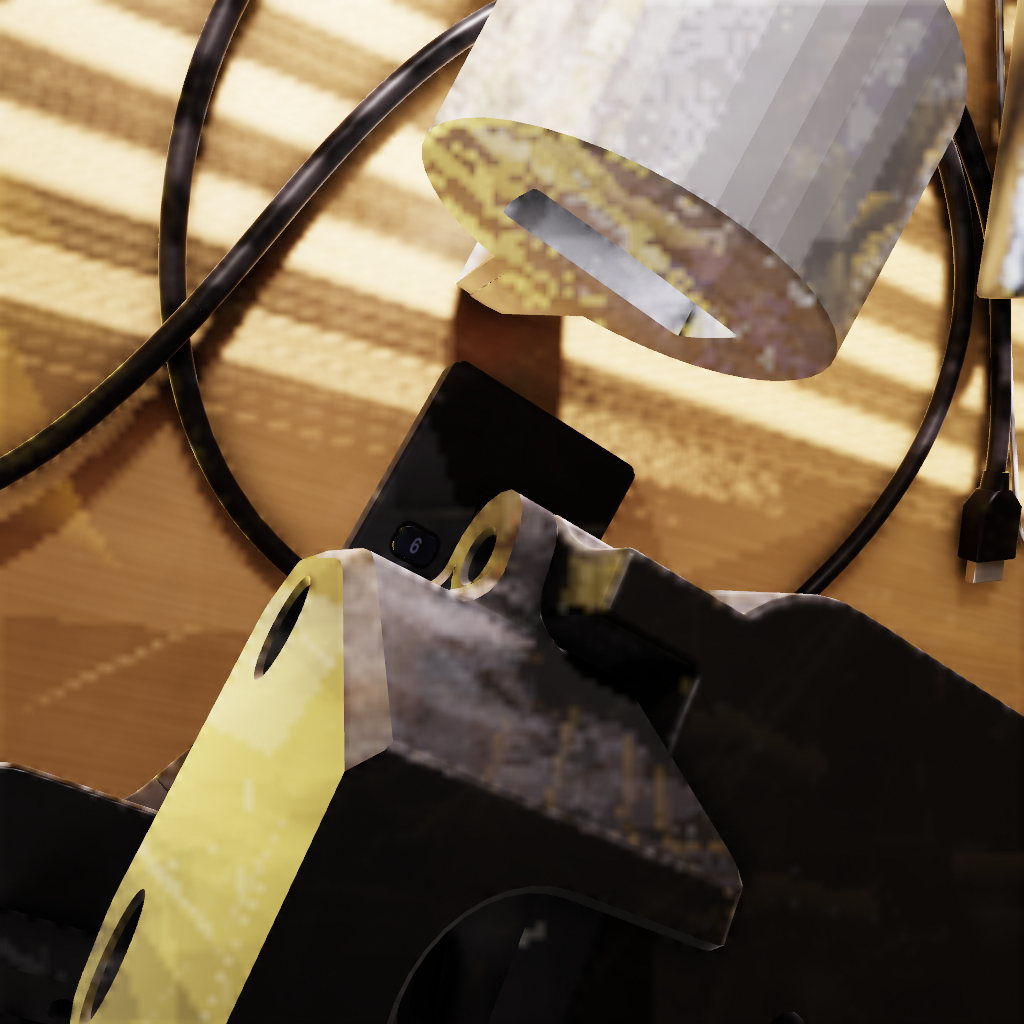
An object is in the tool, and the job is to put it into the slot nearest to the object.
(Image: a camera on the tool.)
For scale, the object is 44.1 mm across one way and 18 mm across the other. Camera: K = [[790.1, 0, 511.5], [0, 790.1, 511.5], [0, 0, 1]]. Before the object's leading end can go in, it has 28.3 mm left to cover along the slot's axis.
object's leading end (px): (540, 416)
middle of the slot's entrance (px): (618, 272)
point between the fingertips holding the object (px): (307, 795)
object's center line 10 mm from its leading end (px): (517, 458)
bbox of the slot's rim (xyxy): [496, 186, 742, 338]
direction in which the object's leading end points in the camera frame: [0.48, -0.87, 0.07]
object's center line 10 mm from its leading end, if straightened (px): (517, 458)
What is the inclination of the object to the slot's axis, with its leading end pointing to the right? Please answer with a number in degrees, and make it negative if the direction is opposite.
1
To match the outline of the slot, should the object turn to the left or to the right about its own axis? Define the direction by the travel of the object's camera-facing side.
right
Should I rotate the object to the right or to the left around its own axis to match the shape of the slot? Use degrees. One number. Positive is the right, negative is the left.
6
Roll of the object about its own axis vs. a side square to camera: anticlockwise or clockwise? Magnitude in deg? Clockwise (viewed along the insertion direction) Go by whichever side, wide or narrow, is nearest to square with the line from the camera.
15° clockwise
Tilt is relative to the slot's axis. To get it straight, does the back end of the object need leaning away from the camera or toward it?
Away from the camera
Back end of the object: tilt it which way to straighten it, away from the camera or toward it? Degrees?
Away from the camera, 4°
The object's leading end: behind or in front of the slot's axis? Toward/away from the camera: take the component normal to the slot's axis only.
behind
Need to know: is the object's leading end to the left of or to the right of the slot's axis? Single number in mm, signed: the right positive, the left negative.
-0.3
